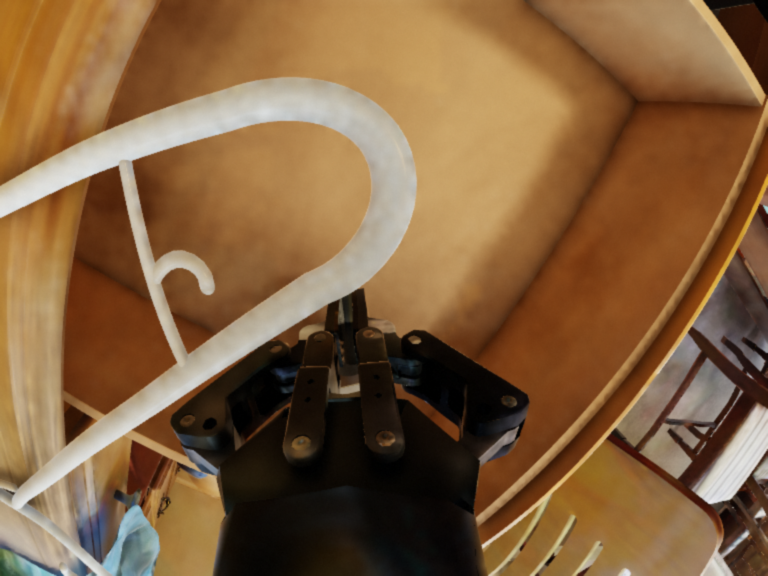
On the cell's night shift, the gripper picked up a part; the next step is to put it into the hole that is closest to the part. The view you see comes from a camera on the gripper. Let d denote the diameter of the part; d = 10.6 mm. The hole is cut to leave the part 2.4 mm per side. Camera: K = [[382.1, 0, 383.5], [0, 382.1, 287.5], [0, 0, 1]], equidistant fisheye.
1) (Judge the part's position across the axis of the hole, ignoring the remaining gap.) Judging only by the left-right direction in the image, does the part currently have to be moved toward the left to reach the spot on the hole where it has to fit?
Yes
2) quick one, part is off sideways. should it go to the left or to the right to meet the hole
to the left
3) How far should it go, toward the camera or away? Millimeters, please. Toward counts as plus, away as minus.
+2 mm
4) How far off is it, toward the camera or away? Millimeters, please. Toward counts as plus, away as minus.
-2 mm
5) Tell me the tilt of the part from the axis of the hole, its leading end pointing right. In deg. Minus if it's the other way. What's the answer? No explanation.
0
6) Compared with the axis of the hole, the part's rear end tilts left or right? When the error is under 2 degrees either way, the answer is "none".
none
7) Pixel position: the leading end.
x=353, y=361
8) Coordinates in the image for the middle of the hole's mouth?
x=349, y=368
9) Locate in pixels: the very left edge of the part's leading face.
x=344, y=362
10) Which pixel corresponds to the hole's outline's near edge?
x=349, y=376
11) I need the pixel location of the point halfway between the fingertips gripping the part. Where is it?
x=348, y=305
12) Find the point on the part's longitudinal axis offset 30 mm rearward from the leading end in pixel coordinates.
x=349, y=312
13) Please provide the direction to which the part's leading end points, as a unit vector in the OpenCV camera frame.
[0.05, 0.96, 0.29]
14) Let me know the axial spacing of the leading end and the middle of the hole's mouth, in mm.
3 mm
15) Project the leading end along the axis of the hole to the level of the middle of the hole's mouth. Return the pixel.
x=353, y=366
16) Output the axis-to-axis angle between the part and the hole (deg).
5 degrees
